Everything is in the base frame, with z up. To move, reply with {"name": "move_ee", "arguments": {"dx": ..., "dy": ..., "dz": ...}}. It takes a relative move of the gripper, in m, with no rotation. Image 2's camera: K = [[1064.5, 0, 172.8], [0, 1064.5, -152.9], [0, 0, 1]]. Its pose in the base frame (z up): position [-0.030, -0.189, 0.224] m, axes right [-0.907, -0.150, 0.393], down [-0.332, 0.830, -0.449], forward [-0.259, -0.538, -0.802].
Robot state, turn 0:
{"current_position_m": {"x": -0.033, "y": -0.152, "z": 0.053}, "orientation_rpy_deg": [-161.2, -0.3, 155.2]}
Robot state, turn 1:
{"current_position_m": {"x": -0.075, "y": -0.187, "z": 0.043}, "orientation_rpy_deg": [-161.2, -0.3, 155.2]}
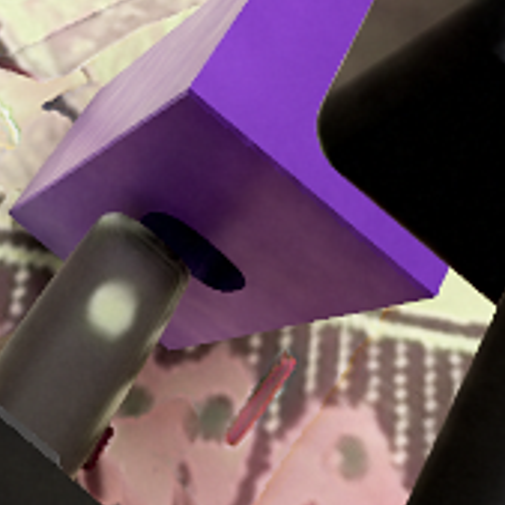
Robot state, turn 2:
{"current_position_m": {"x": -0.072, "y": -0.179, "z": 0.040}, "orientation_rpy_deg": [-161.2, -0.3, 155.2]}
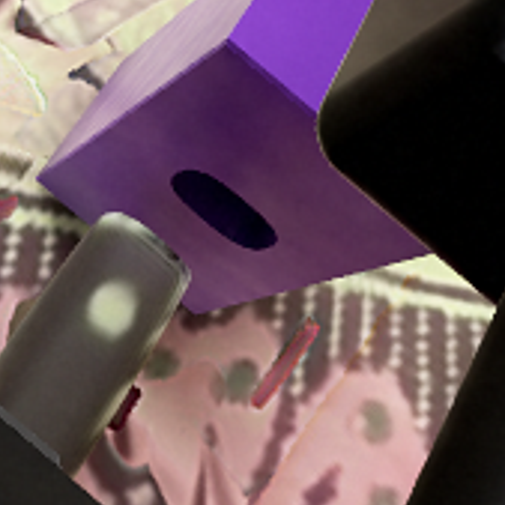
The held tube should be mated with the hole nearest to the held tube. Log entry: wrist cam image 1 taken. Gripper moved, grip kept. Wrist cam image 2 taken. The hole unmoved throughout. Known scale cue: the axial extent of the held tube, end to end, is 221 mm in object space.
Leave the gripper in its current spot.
{"name": "move_ee", "arguments": {"dx": 0.000, "dy": 0.000, "dz": 0.000}}
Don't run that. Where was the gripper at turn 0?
{"x": -0.033, "y": -0.152, "z": 0.053}
